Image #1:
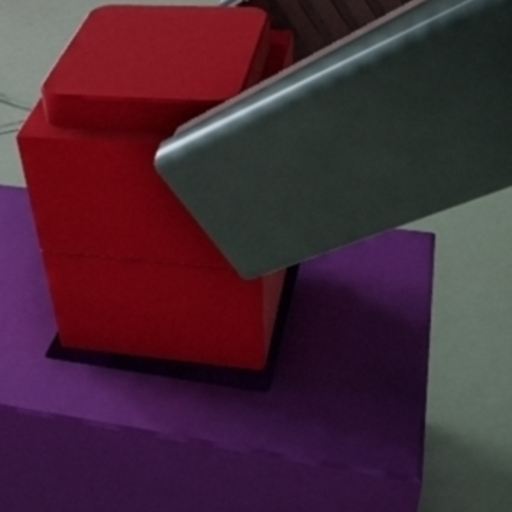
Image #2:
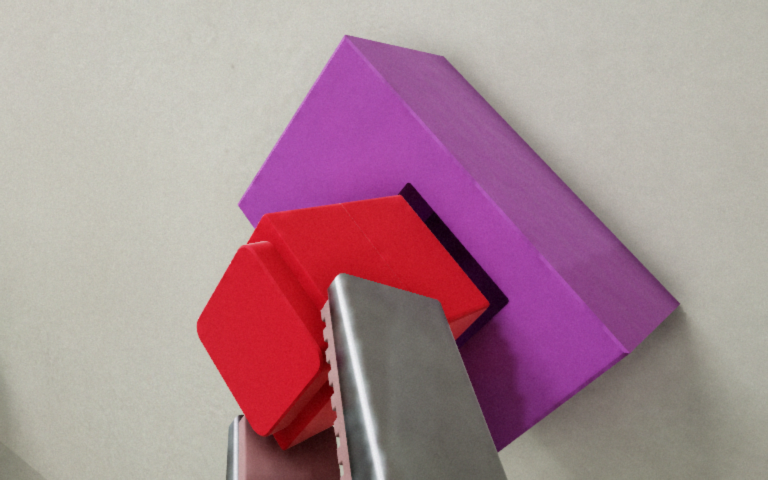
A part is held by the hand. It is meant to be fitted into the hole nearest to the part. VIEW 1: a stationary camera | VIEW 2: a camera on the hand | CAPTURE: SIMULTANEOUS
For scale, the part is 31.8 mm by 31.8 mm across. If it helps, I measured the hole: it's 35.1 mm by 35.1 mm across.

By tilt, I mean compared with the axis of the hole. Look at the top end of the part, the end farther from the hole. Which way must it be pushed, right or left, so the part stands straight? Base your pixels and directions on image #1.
Right

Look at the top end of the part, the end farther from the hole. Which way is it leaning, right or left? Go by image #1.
Left

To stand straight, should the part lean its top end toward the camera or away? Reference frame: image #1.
away

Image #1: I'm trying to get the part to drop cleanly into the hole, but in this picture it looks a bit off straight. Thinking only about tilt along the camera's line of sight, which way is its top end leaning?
Toward the camera
